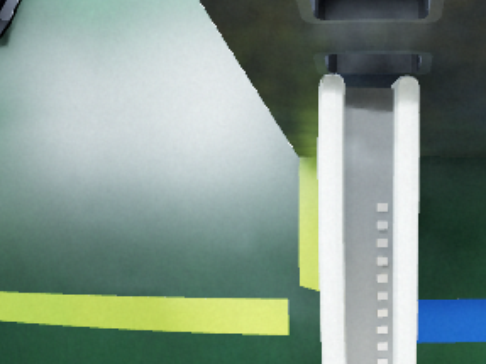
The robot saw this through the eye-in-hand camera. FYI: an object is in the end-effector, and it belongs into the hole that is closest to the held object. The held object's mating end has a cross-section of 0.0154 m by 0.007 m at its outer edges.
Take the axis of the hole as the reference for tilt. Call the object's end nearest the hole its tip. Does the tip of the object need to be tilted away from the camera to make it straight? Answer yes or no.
yes
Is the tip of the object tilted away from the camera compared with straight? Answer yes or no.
no
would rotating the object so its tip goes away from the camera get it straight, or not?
yes
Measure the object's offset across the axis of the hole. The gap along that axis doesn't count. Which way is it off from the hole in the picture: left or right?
Left
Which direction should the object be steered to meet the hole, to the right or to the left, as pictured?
It should be steered to the right.
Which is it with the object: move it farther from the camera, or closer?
Move it farther from the camera, 4.9 mm.
